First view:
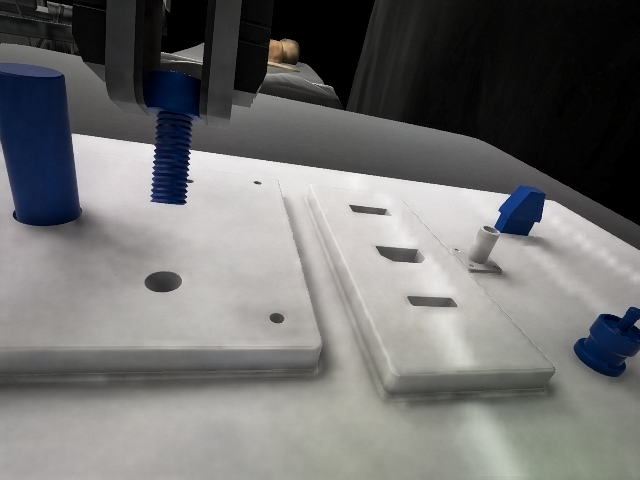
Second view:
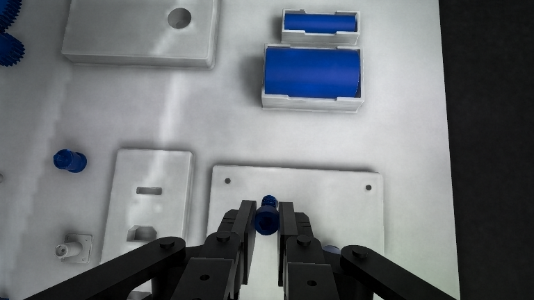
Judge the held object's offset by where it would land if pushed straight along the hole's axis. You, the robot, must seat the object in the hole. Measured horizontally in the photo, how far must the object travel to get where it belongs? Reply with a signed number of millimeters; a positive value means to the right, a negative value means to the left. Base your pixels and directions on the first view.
-1.0 mm
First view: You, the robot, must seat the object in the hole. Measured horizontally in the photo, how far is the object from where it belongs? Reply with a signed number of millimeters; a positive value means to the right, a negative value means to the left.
+1.0 mm
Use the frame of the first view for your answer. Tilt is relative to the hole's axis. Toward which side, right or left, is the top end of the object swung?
right
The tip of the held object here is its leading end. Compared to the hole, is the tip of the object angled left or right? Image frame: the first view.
Left.
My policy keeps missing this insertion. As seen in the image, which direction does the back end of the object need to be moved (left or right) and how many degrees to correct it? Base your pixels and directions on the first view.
Left, 4 degrees
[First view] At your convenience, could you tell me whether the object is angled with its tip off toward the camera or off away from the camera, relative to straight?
Toward
